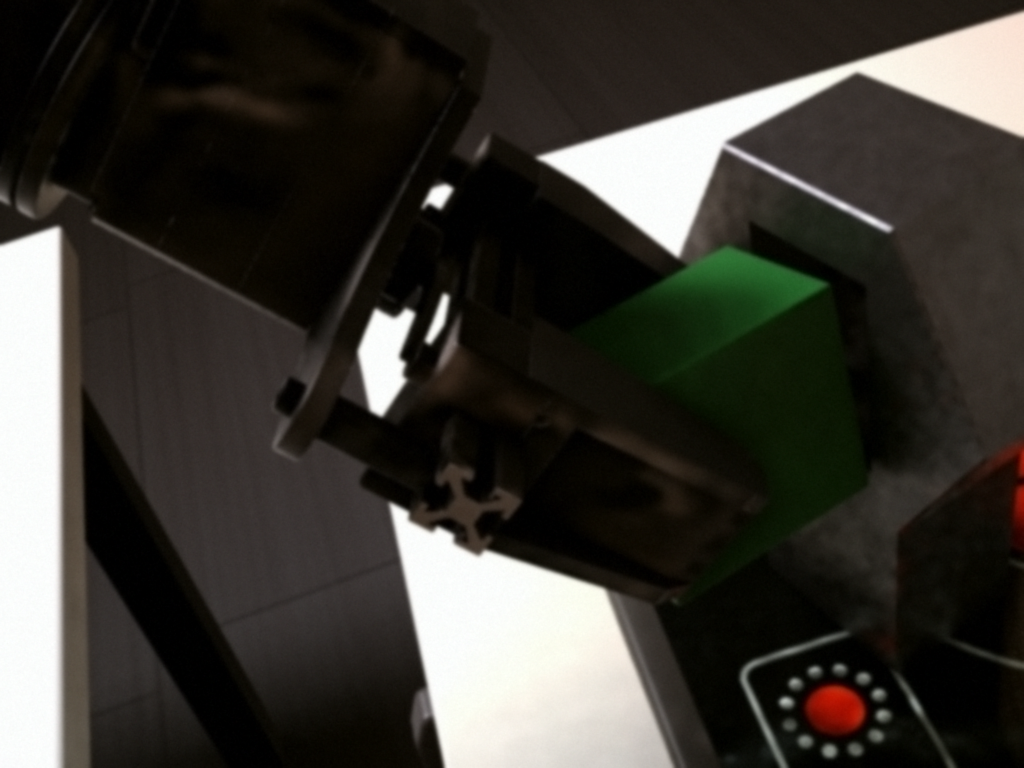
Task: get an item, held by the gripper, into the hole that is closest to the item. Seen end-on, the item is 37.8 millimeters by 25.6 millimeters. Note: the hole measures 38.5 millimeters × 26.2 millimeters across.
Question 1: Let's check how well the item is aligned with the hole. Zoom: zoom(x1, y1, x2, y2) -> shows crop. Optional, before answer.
zoom(520, 80, 1020, 580)
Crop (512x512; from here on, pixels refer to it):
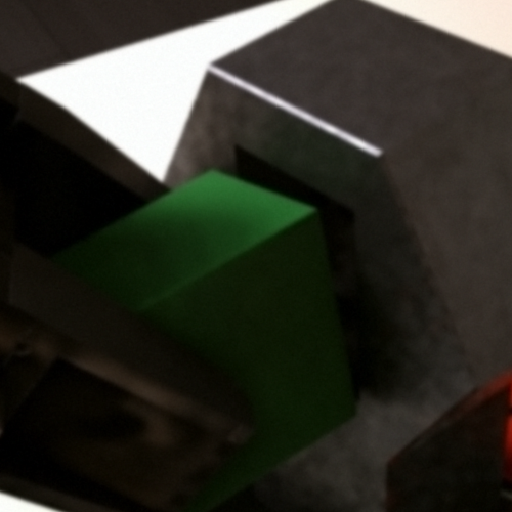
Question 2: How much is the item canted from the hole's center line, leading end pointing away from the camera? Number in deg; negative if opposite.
0
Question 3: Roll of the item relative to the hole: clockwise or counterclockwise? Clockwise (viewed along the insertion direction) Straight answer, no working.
counterclockwise
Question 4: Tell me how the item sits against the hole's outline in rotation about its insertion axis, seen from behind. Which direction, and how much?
Counterclockwise, 11 degrees
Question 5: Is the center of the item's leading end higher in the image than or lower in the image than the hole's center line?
lower
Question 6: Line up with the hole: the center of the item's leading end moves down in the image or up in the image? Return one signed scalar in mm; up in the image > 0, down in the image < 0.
1
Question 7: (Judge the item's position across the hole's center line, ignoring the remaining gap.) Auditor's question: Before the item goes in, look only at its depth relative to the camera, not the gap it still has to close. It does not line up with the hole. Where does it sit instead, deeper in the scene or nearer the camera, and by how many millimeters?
Deeper in the scene, 2 mm
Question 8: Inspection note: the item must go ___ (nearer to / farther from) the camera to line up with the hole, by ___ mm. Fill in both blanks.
Nearer to, 2 mm
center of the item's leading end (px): [285, 290]
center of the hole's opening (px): [297, 274]
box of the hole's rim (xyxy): [233, 143, 359, 402]
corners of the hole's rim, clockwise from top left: [233, 143], [354, 211], [359, 402], [252, 325]
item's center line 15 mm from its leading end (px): [211, 334]
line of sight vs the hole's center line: 60°
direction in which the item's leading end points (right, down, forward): [0.84, -0.46, 0.29]
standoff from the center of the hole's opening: 3 mm
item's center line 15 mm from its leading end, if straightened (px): [211, 335]
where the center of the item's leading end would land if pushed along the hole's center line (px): [297, 283]
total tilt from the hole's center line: 1°
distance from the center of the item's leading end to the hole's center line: 2 mm
